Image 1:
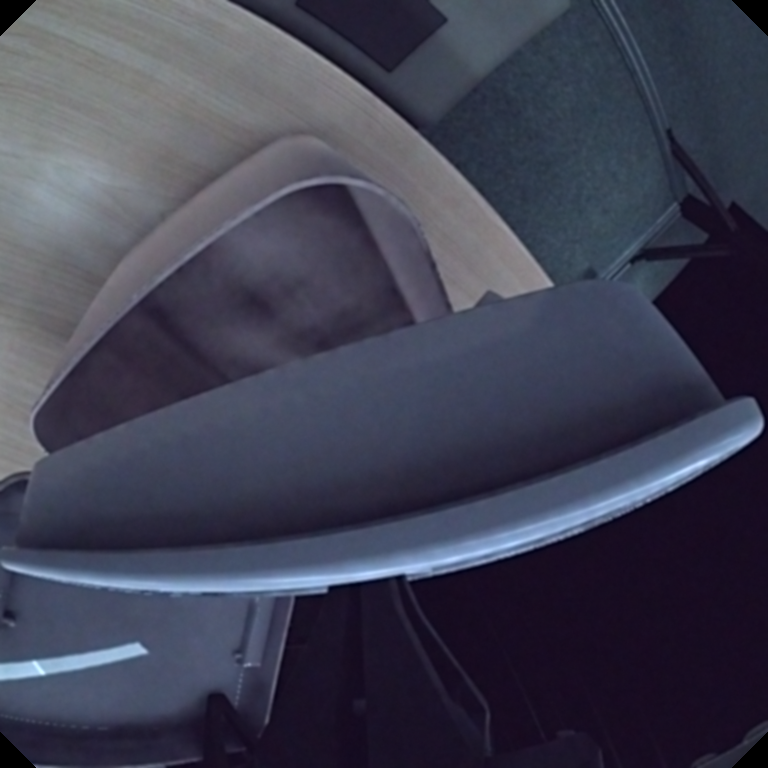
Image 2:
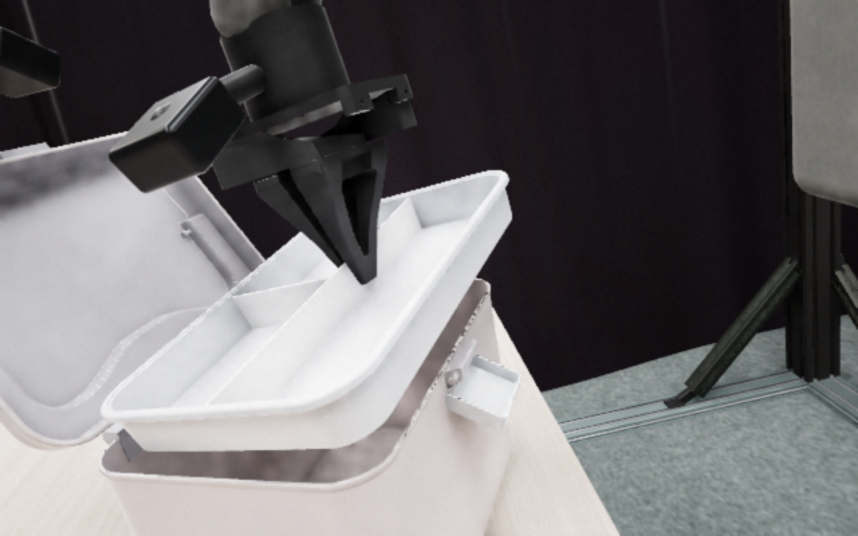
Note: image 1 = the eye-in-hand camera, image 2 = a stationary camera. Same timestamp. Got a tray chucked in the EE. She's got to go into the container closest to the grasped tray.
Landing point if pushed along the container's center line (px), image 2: (359, 355)
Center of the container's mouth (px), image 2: (325, 356)
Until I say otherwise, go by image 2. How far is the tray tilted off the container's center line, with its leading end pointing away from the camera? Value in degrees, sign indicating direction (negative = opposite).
1
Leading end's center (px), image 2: (348, 316)
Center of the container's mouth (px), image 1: (319, 480)
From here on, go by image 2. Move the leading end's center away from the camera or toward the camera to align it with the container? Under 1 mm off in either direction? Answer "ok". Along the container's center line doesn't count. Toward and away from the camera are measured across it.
Away
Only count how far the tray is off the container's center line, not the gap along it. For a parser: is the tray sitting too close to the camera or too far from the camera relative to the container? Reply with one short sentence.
It is too close to the camera.
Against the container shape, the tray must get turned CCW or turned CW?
CCW
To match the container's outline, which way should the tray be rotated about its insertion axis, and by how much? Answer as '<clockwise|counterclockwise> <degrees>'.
counterclockwise 6
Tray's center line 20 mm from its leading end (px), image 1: (388, 562)
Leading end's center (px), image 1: (379, 513)
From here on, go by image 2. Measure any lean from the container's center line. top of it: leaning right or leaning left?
left
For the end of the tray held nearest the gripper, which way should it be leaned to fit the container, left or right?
right
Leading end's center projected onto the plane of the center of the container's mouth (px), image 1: (364, 461)
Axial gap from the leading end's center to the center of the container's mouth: 25 mm
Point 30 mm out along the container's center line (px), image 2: (311, 308)
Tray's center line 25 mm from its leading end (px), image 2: (328, 277)
